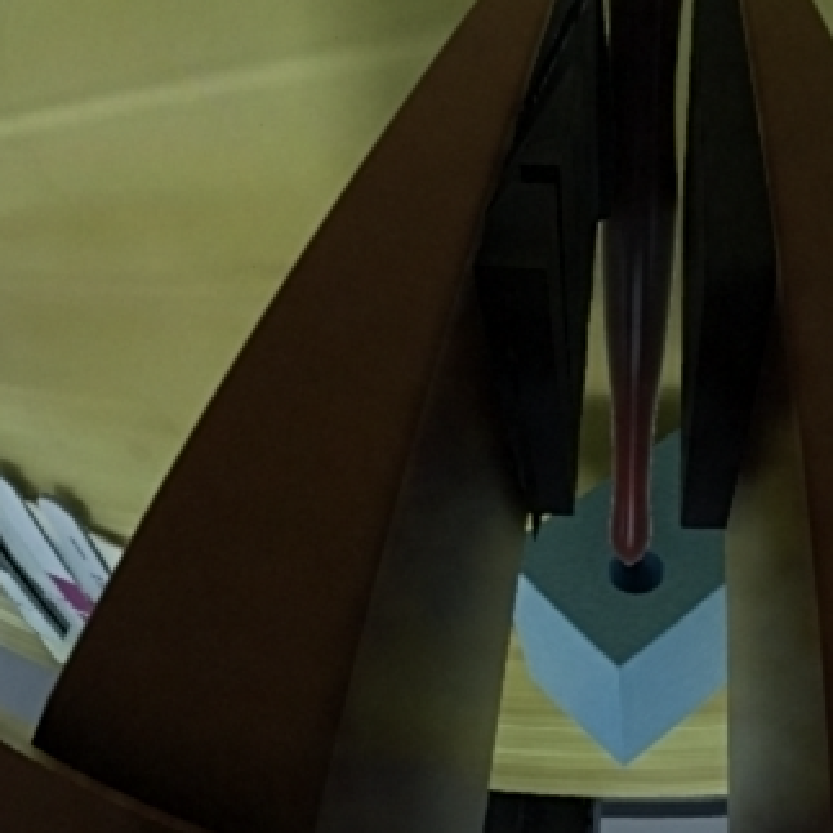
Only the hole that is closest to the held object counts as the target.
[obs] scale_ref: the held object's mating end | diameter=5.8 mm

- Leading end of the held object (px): [629, 563]
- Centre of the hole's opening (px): [636, 571]
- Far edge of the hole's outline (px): [636, 548]
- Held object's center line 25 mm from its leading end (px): [632, 456]
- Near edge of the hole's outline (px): [636, 594]
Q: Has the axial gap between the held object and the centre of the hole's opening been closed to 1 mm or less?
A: No
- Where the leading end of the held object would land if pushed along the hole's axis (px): [630, 615]
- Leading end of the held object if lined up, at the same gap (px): [636, 515]
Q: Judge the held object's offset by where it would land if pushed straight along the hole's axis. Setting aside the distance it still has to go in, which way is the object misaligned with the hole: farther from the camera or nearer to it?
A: Nearer
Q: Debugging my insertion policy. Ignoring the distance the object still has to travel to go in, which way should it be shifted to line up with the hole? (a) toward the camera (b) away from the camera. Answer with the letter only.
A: b
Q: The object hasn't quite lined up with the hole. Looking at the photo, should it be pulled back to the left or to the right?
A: It should be pulled back to the right.
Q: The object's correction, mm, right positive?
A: 1.0 mm
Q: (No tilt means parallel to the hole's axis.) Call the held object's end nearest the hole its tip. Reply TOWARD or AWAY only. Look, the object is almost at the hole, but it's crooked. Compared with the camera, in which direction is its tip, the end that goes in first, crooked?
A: TOWARD
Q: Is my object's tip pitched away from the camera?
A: No.
